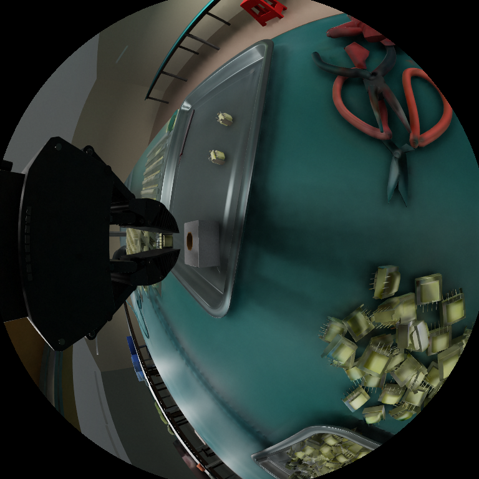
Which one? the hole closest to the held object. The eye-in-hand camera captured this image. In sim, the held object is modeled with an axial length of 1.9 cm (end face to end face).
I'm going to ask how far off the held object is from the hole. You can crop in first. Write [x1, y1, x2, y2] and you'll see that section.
[130, 200, 230, 300]
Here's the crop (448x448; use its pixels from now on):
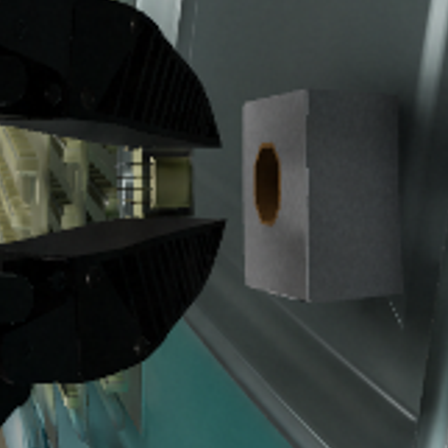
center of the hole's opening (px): (266, 184)
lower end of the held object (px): (189, 182)
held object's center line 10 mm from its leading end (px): (153, 182)
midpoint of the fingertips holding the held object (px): (174, 182)
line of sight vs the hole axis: 65°
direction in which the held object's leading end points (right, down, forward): [0.68, -0.01, 0.73]
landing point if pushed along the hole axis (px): (264, 181)
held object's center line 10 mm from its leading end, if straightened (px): (152, 182)

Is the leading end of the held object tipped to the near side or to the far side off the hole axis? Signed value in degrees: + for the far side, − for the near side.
+6

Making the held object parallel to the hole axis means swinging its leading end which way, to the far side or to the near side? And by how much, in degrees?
near side, 6°
